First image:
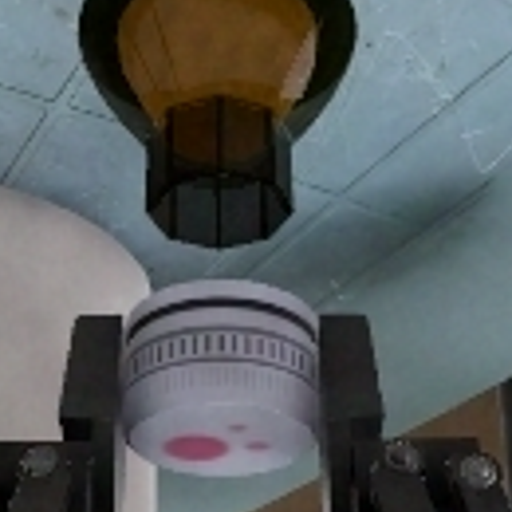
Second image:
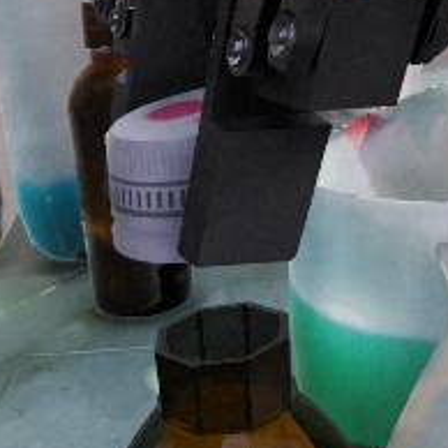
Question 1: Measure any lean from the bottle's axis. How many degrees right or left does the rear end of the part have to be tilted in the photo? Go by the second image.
2° left.
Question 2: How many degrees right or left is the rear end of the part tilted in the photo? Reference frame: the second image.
2° right.
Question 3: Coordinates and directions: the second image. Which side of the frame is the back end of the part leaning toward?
Right
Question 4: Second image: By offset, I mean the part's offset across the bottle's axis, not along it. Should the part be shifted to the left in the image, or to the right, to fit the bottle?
It should be shifted to the right.
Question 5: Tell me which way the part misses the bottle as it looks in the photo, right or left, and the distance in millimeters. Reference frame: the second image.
Left, 1.5 millimeters
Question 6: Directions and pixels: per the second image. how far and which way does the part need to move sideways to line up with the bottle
1.5 mm right
